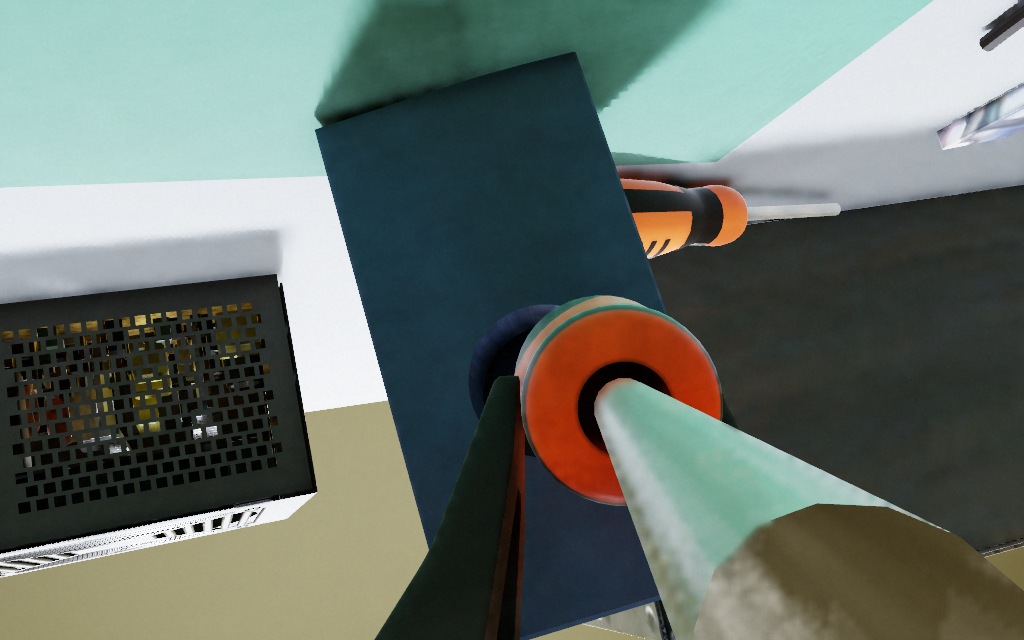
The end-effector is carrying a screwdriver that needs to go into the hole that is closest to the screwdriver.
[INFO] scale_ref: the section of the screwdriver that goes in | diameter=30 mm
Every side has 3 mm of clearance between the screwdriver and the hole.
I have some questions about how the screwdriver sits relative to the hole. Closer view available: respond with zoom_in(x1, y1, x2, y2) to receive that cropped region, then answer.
zoom_in(370, 210, 800, 640)
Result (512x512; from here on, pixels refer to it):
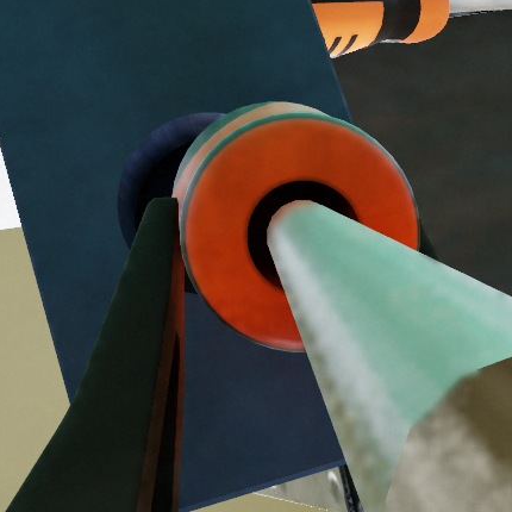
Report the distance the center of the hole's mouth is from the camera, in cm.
20.7 cm
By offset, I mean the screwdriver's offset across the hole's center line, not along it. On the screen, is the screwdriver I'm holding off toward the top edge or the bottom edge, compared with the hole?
top
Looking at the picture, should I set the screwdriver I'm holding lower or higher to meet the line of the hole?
lower
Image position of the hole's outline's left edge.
(117, 203)
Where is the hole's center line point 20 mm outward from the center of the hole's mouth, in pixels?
(201, 188)
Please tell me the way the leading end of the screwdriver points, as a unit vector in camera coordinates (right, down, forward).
[0.07, 0.03, 1.00]
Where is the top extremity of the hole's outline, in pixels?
(207, 112)
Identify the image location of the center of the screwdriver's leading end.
(266, 195)
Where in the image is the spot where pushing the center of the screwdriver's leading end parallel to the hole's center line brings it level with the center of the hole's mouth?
(266, 196)
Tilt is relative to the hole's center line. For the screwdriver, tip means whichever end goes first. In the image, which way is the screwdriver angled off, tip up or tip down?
Tip up
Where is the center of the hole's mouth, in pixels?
(208, 202)
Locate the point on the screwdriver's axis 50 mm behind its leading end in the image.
(274, 205)
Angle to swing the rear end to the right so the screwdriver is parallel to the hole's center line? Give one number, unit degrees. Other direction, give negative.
-1
